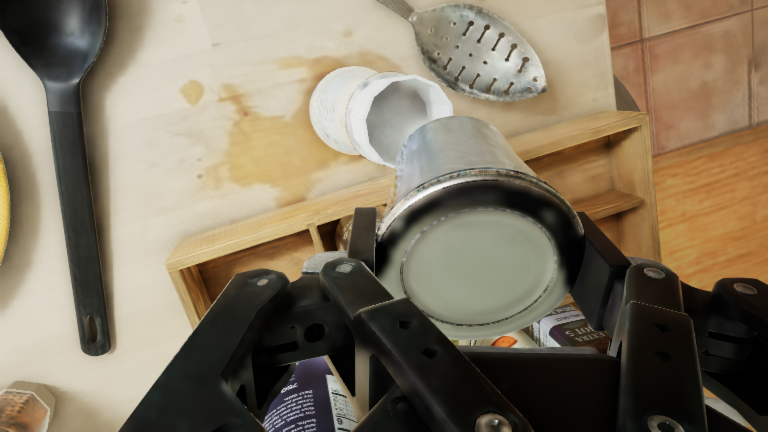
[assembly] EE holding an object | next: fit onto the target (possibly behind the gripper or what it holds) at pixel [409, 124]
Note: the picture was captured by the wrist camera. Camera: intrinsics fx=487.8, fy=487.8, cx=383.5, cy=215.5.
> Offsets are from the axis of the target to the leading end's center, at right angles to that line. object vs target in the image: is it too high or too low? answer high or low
low
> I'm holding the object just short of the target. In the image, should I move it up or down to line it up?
up
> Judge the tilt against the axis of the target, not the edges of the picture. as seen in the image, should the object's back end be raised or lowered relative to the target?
it should be raised.
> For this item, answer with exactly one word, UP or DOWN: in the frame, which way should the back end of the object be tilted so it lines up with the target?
UP
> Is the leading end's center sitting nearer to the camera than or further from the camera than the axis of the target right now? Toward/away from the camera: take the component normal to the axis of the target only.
Further
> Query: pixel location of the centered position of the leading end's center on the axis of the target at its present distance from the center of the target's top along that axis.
x=425, y=128
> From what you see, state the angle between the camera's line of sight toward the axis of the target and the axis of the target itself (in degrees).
16
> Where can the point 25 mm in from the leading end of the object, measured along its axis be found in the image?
x=461, y=204
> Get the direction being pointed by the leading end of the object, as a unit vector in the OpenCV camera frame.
[0.00, -0.57, 0.82]
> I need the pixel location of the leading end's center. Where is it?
x=453, y=170
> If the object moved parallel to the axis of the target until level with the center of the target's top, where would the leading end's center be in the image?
x=434, y=162
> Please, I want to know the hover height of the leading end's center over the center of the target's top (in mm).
24.2
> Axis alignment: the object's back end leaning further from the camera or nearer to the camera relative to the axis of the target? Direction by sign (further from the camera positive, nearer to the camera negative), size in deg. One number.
-4
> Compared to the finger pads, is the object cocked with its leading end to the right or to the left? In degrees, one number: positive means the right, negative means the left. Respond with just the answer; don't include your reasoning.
0
